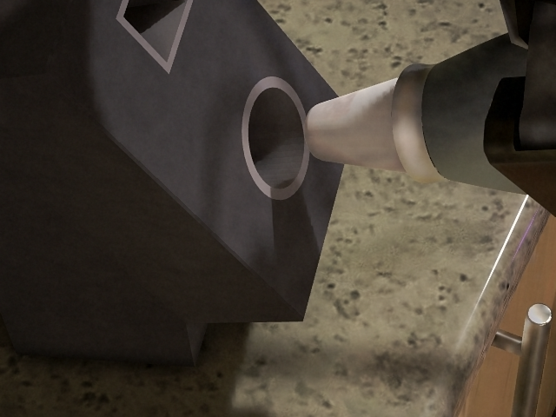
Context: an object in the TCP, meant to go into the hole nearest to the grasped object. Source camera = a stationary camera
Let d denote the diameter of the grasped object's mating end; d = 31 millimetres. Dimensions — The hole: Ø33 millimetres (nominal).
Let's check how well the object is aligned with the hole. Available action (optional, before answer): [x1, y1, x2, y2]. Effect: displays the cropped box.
[170, 0, 510, 340]
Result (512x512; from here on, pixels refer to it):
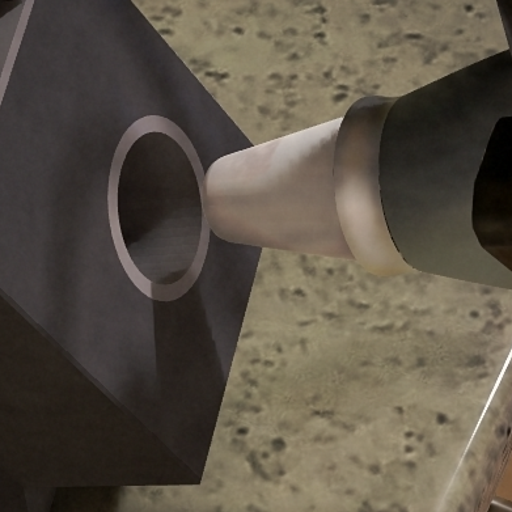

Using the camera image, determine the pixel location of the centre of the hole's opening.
(160, 208)

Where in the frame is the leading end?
(216, 200)

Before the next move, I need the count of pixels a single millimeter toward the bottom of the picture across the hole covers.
4.7

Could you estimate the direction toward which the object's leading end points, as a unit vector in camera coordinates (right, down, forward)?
[-0.85, 0.05, 0.53]

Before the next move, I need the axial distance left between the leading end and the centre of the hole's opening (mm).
14.3 mm

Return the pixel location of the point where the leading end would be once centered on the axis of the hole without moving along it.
(217, 203)

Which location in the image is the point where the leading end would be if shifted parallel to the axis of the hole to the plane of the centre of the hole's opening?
(160, 205)

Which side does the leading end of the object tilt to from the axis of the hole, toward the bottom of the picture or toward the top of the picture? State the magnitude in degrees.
0 degrees

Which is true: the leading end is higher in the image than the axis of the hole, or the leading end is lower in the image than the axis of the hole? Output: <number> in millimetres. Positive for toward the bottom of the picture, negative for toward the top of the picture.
-0.7

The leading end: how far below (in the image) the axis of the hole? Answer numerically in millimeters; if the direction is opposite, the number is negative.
-0.7

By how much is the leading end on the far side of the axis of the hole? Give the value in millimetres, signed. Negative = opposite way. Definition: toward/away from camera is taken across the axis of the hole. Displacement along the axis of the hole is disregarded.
-0.1

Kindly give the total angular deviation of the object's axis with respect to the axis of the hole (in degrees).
1 degree
